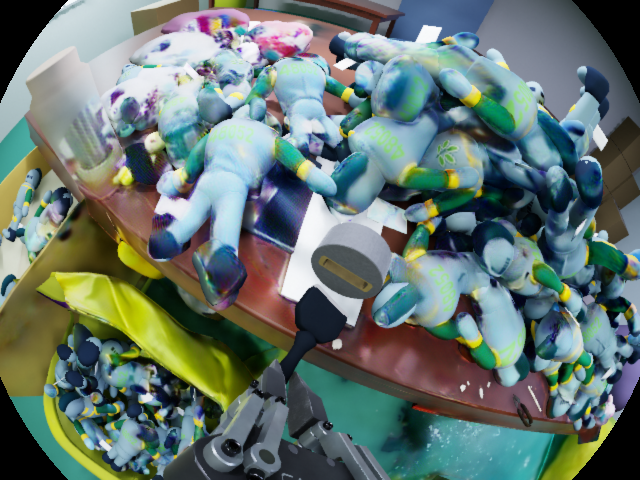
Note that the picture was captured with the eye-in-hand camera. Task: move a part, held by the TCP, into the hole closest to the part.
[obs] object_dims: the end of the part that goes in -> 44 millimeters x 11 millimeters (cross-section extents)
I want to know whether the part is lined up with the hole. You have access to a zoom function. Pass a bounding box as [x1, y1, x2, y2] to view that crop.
[220, 220, 420, 420]
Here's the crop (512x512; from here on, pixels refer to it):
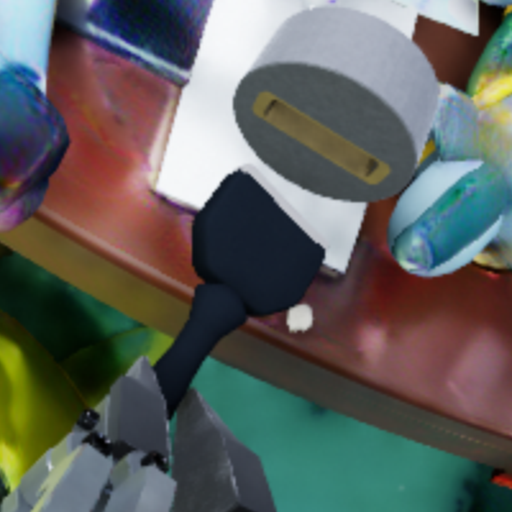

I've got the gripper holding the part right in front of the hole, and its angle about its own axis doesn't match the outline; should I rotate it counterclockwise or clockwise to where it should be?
Rotate it 21° counterclockwise.

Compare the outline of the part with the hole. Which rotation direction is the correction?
Counterclockwise

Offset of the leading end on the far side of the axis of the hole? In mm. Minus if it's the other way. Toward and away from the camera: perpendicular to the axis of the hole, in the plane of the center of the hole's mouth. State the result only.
-0.1

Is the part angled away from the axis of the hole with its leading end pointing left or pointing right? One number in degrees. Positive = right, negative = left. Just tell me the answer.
4

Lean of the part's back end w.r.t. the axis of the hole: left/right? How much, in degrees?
left, 4°

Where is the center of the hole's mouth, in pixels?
(320, 139)

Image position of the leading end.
(284, 206)

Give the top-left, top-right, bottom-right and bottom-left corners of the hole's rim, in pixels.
(272, 97), (381, 163), (365, 179), (261, 115)

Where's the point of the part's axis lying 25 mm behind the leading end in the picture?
(246, 263)

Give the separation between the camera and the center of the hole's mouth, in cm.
22.6 cm

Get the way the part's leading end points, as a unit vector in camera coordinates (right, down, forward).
[0.50, -0.59, 0.64]

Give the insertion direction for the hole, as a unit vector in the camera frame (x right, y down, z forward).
[0.44, -0.61, 0.66]

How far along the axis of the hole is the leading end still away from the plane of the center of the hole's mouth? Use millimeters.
32.1 mm

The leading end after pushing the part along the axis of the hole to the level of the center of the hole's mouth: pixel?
(320, 139)

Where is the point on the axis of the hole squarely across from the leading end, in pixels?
(284, 206)
